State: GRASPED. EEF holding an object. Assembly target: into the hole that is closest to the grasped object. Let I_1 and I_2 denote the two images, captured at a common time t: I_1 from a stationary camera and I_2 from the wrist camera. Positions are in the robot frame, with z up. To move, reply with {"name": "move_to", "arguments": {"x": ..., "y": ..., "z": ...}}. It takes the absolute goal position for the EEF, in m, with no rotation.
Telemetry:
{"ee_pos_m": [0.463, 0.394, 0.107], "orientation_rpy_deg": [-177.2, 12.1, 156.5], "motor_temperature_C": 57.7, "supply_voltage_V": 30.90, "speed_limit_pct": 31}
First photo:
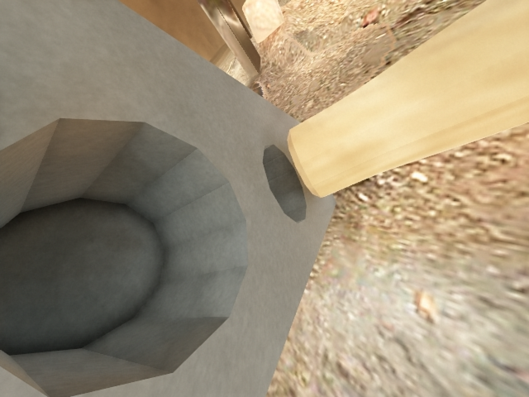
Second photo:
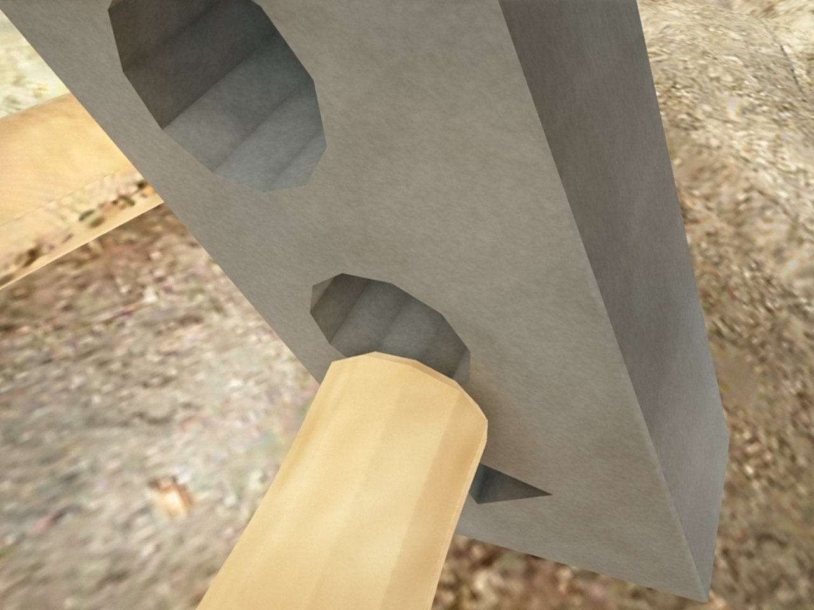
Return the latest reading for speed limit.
31%
